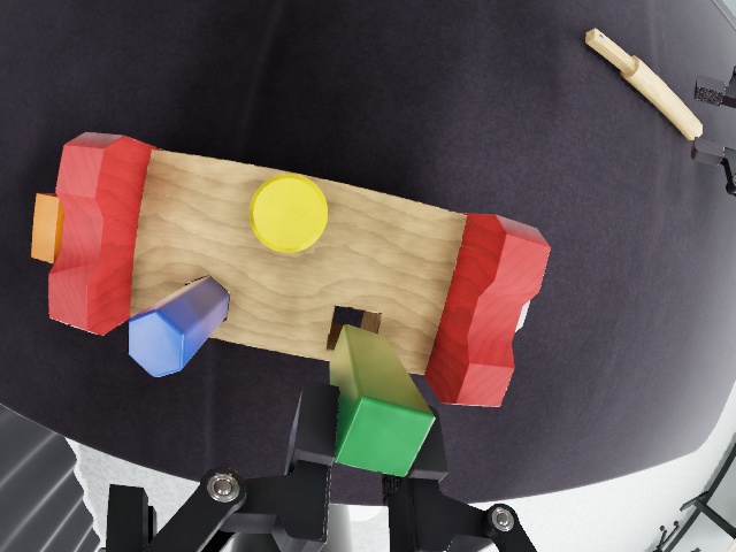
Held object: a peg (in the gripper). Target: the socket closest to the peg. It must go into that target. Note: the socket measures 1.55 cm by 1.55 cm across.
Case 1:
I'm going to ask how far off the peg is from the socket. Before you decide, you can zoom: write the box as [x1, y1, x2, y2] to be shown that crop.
[280, 250, 480, 450]
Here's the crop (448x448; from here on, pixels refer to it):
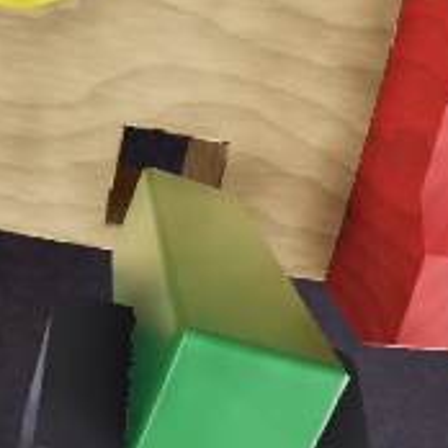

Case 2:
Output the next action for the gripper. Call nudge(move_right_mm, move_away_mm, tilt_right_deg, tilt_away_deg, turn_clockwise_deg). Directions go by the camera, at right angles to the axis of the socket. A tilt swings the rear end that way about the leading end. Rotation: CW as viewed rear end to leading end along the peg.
nudge(0.4, -4.9, 0, 5, -8)

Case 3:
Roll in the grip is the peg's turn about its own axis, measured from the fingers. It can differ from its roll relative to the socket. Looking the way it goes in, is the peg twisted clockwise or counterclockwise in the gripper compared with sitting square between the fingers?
It's twisted clockwise in the gripper.

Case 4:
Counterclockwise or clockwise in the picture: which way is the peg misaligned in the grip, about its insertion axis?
clockwise
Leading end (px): [176, 227]
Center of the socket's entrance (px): [166, 184]
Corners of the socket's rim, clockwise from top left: [125, 124], [228, 144], [204, 239], [104, 223]
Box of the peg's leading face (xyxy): [109, 162, 243, 287]
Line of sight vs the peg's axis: 19°
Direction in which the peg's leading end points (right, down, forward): [-0.11, -0.10, 0.99]
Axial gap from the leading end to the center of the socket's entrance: 5 mm
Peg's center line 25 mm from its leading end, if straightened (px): [201, 310]
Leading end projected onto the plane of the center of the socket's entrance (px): [172, 214]
